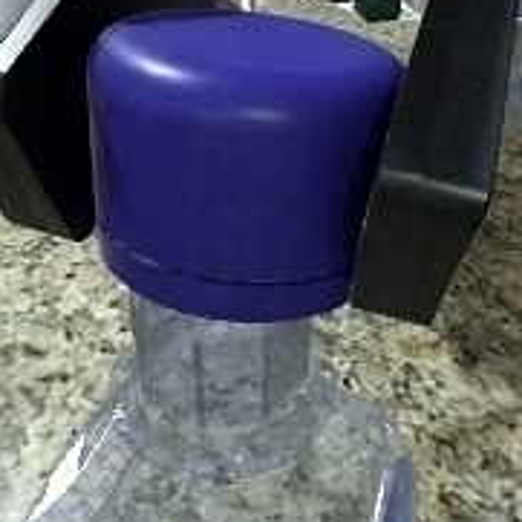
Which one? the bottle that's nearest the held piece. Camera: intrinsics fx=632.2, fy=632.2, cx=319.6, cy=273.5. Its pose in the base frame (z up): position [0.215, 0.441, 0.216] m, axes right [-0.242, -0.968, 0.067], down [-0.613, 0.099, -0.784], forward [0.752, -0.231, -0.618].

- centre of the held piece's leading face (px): (244, 240)
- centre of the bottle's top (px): (219, 278)
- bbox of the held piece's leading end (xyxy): [97, 180, 381, 324]
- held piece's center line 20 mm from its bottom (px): (259, 44)
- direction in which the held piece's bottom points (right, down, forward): [-0.13, 0.84, 0.53]
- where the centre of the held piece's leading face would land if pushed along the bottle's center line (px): (245, 321)
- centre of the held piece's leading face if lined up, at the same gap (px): (216, 199)

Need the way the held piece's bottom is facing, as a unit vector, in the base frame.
[-0.08, 0.09, -0.99]

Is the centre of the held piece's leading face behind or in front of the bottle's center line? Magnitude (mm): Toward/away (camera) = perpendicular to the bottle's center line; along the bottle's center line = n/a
in front, 8.2 mm

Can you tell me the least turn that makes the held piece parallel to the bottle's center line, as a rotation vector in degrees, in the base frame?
[-5, -5, 0]

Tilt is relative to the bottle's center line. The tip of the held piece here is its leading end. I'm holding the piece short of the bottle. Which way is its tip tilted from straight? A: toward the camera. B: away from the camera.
A

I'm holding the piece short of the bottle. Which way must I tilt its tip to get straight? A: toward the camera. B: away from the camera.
B

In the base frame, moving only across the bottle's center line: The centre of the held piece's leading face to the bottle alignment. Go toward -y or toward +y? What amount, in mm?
+y, 1.9 mm

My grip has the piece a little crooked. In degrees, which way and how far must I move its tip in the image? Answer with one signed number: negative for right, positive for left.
-4.3°

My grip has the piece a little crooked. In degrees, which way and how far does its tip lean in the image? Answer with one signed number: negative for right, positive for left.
4.3°
